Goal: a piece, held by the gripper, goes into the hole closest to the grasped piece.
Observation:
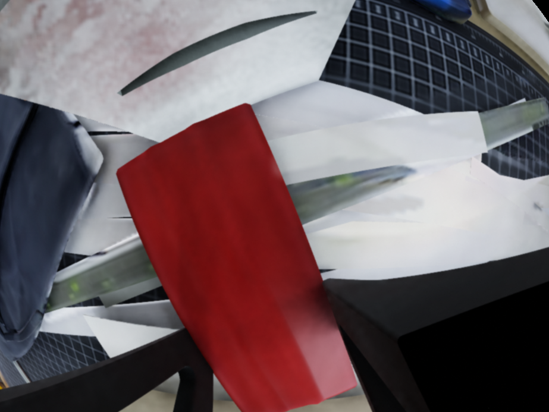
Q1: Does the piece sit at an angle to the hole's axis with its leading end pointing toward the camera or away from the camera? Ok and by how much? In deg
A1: 1° away

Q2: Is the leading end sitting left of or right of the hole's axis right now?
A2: Left

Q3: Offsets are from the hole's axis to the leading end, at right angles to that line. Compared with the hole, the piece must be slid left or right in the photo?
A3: Right

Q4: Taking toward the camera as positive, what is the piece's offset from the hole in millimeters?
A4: -23.3 mm

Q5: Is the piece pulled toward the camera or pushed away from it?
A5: pushed

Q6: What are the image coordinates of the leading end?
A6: (176, 135)

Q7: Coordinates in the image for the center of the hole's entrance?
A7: (214, 43)

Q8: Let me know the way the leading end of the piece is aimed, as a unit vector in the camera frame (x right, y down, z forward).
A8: [-0.39, -0.92, -0.10]

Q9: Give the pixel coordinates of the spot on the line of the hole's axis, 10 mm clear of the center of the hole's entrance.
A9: (232, 81)

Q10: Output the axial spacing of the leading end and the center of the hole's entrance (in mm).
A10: 7.9

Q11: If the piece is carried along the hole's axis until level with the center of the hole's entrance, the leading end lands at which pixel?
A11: (167, 112)
